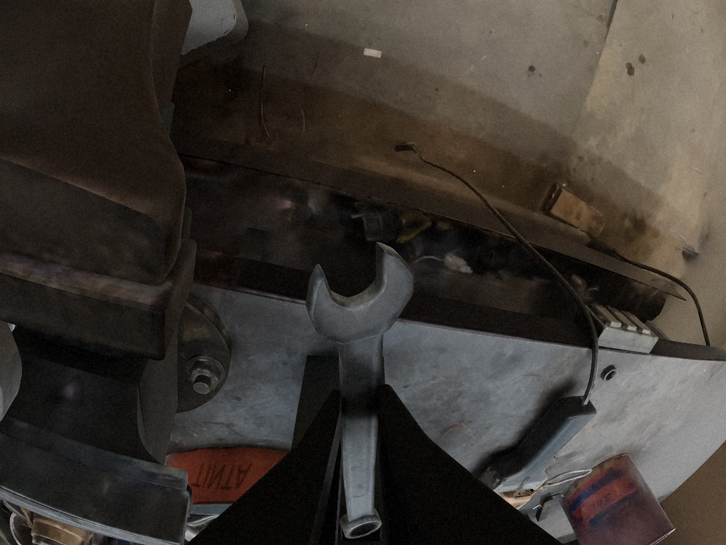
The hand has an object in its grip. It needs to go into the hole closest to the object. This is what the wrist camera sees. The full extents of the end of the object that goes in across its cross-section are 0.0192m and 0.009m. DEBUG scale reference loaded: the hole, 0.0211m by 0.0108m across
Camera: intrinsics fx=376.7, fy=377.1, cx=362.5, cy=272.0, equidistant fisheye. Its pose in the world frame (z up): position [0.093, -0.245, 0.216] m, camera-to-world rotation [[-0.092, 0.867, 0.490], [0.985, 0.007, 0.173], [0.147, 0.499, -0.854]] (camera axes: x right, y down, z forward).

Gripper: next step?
Twist the object 21 deg clockwise, as seen from its rear end. Then slide it straight in.
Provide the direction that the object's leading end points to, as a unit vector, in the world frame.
[1.00, 0.08, 0.00]
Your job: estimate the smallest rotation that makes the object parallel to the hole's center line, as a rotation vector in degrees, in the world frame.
[0, 0, 0]
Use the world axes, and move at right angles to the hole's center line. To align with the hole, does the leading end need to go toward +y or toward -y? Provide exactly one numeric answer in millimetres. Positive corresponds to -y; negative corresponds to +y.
-0.3
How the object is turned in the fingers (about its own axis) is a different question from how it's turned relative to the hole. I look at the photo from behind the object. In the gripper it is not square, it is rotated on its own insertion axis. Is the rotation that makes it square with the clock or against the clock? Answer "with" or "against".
with
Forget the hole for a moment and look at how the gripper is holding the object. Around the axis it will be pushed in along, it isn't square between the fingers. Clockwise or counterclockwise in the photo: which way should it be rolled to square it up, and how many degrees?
clockwise, 19 degrees
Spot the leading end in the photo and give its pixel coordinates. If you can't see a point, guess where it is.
(360, 529)
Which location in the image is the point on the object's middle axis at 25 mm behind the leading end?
(360, 511)
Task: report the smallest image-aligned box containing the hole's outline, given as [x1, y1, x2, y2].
[340, 522, 381, 540]
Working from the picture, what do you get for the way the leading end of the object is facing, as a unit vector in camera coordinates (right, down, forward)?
[-0.01, 0.87, 0.50]
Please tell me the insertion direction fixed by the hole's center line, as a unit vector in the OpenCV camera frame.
[-0.01, 0.86, 0.50]
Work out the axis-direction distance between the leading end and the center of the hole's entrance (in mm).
3.5
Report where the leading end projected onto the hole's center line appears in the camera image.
(361, 529)
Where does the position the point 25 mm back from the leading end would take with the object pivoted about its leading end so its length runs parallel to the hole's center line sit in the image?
(360, 511)
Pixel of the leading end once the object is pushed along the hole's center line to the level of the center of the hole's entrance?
(360, 531)
